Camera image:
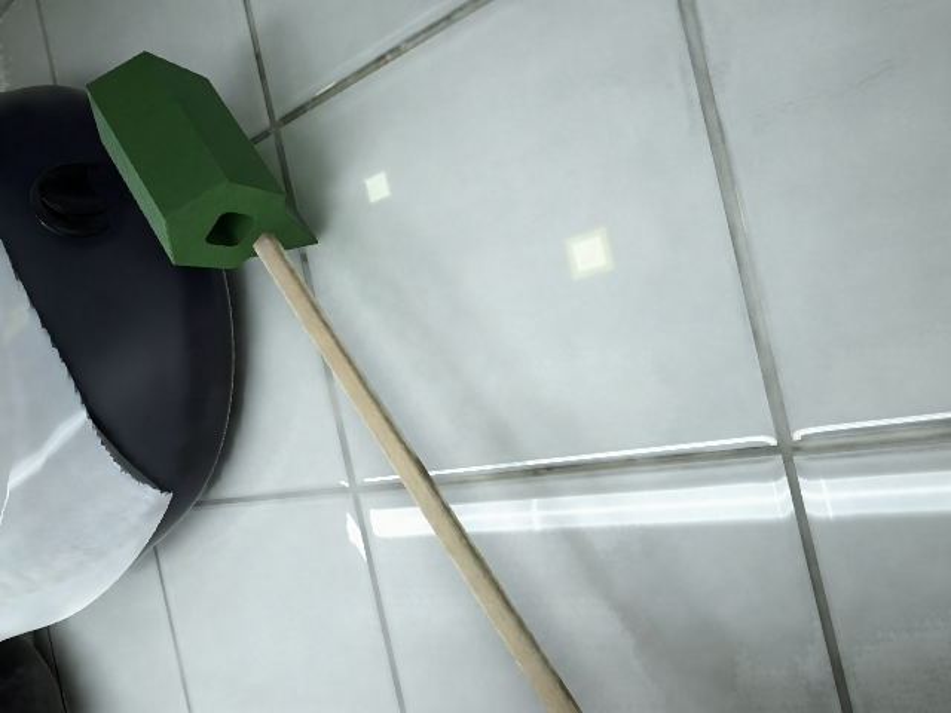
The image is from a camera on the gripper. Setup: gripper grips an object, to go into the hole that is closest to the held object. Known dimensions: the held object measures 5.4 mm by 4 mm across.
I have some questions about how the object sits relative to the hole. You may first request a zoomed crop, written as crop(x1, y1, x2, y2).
crop(160, 130, 350, 320)
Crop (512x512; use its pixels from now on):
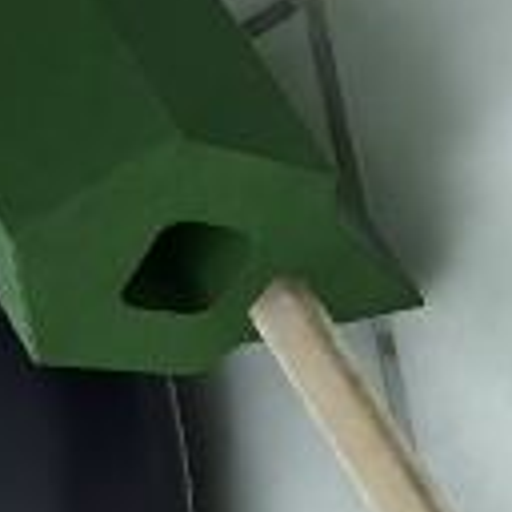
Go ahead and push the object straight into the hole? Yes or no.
No. Turn the object 6° counterclockwise, as seen from its rear end. Move the object 5.3 mm left and 3.4 mm to the near side. Then guide it straight in.
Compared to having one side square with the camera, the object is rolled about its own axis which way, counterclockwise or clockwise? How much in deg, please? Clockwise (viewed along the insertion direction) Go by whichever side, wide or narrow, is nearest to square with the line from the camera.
32° counterclockwise
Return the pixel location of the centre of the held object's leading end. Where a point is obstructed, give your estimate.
(278, 299)
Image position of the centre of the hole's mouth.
(189, 269)
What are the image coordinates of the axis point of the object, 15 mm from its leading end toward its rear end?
(358, 424)
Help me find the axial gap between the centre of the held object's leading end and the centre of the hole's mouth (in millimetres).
4.4
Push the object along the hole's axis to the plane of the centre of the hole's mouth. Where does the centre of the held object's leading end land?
(256, 263)
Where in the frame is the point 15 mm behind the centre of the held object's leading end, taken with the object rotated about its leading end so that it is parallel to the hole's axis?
(358, 424)
